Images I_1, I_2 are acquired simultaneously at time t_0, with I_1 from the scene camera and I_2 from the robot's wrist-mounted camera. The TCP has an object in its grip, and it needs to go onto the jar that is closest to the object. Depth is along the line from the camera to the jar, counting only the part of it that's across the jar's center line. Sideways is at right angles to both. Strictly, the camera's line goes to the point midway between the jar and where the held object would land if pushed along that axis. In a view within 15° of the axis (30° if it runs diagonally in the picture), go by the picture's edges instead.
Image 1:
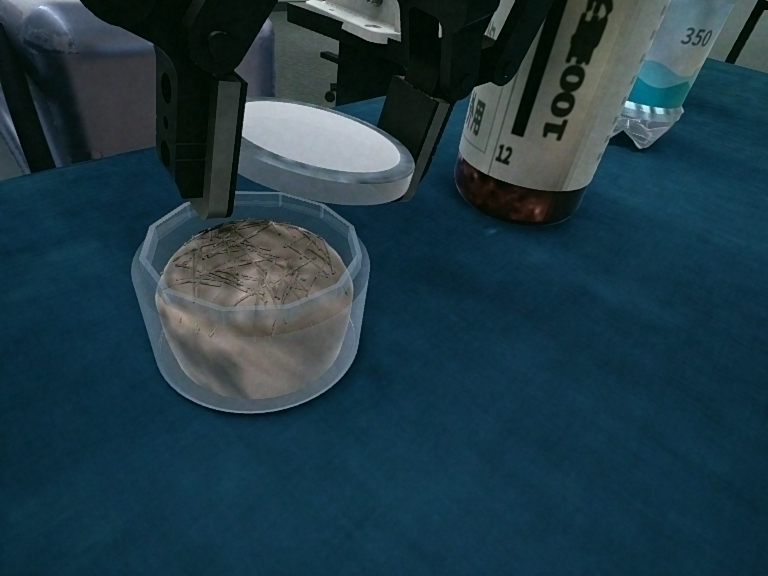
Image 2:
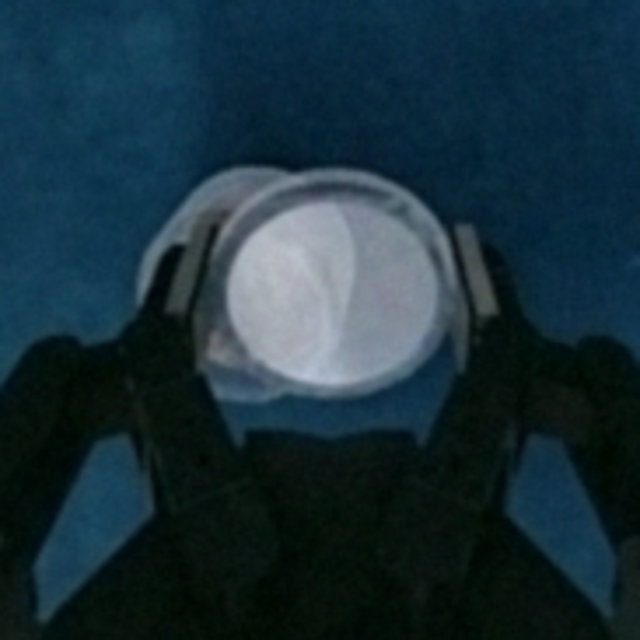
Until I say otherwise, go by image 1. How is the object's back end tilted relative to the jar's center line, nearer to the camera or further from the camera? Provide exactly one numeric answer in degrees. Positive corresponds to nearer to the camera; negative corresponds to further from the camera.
-3
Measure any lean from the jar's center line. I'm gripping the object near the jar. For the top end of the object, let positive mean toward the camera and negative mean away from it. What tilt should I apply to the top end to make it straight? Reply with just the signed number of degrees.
3
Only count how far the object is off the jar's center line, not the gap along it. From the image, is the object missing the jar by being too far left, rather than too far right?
No
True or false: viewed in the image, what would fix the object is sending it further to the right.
False
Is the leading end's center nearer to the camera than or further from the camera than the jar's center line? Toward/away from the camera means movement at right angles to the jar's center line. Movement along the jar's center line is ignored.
Further
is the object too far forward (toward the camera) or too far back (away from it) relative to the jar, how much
too far back, 33 mm
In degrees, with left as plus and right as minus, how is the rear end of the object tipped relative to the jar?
-9°
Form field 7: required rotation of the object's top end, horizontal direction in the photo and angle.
Left, 9°
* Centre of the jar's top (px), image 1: (256,241)
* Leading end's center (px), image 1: (313,155)
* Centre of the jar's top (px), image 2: (232,317)
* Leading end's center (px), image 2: (332,278)
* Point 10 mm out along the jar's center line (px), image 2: (221,340)
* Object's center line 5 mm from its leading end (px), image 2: (332,291)
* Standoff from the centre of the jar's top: 10 mm
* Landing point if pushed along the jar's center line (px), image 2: (338,258)
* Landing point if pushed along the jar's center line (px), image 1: (312,184)
